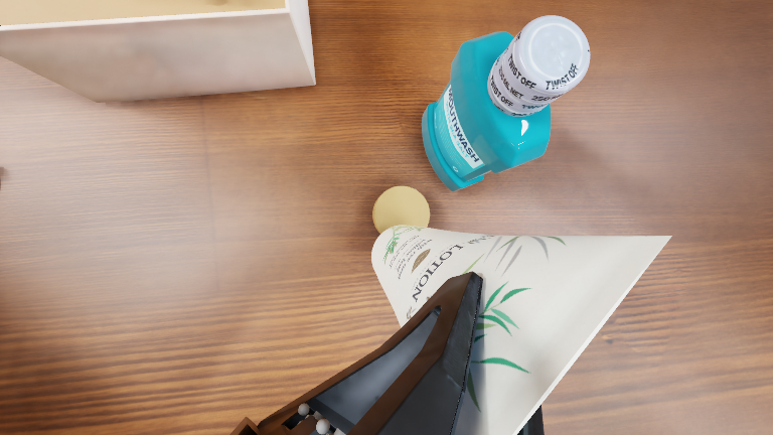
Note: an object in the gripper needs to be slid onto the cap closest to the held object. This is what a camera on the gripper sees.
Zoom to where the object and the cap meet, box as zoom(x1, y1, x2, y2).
zoom(290, 130, 540, 380)
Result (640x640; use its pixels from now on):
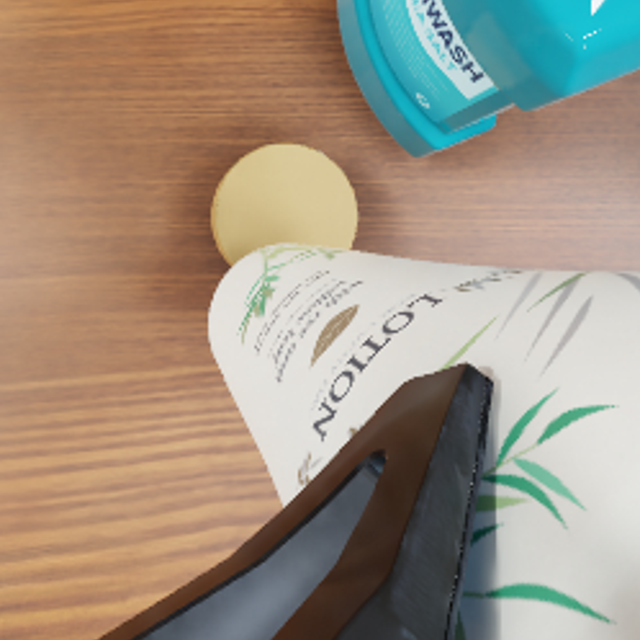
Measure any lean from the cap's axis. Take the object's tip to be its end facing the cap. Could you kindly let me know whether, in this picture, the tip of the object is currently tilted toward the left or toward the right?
The tip is tilted toward the left.
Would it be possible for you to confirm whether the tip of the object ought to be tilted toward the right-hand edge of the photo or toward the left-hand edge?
It ought to be tilted toward the right-hand edge.
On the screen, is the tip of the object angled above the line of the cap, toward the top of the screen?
Yes
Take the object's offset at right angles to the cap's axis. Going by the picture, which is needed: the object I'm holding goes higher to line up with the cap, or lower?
higher
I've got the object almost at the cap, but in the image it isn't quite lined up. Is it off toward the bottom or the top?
bottom
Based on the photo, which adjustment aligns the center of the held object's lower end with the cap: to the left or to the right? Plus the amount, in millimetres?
Right, 2.1 mm
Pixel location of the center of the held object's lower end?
[286, 322]
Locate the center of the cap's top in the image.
[286, 215]
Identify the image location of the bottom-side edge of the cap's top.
[287, 288]
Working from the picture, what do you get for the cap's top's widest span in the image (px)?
147 px
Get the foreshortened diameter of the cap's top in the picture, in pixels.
144 px
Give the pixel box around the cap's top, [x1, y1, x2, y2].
[214, 142, 358, 288]
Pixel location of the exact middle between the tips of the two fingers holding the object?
[514, 456]
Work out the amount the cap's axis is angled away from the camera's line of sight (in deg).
8°
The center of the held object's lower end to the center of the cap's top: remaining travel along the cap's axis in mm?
Unclear when looking along the axis: roughly 11 to 40 mm. A look from the side would help.
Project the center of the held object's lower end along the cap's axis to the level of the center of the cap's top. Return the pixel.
[280, 319]
